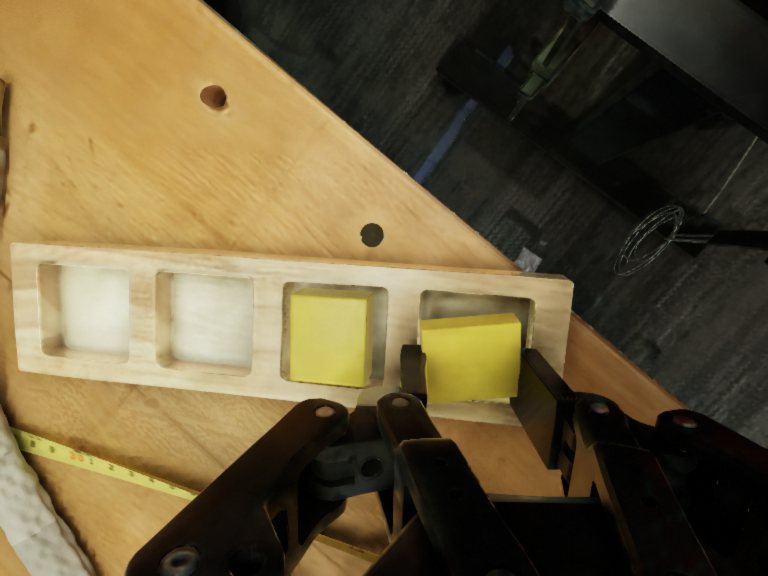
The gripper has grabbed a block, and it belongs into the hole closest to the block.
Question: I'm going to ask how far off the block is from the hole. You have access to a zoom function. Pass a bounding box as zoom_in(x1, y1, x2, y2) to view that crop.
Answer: zoom_in(330, 210, 590, 470)
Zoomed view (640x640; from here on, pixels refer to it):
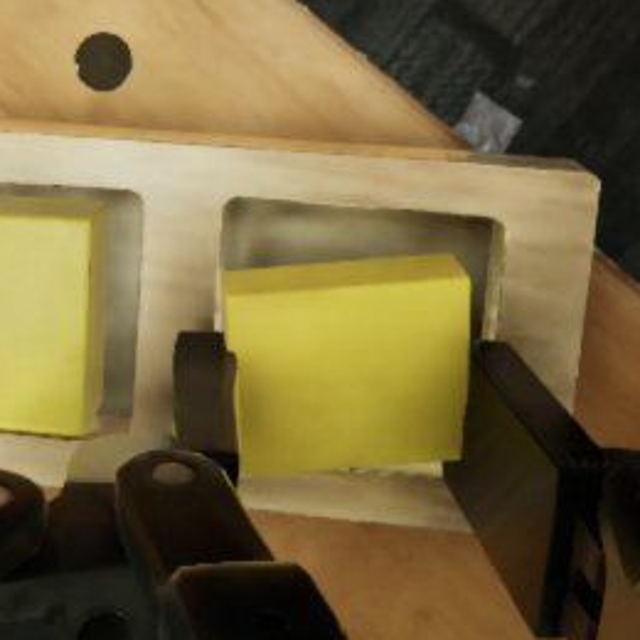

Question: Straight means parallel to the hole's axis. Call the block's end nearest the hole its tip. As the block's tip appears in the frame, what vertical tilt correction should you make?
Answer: Tip tilted down

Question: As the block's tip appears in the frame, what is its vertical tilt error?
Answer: Tip tilted up

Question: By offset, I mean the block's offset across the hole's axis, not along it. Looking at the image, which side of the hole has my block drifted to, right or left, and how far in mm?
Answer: Left, 2 mm

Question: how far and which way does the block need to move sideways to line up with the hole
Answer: 2 mm right

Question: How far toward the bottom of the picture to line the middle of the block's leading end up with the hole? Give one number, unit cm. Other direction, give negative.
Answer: -0.1

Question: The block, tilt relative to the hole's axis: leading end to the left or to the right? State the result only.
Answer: left

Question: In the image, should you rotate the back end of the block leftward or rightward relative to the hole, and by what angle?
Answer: Leftward, 8°

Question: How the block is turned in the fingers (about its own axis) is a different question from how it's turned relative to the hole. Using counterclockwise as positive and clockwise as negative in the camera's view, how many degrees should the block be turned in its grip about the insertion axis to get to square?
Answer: -7°

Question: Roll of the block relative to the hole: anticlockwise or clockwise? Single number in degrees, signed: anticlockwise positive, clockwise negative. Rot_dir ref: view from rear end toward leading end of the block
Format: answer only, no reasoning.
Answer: 8
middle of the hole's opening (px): (351, 339)
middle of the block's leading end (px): (336, 349)
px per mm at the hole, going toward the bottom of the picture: 6.8
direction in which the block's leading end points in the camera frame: [0.00, -0.27, 0.96]

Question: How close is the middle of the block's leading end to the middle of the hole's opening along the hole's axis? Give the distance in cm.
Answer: Can't tell exactly when looking along the axis: about 0 to 1.7 cm. A look from the side would settle it.
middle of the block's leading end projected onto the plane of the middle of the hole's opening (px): (336, 342)
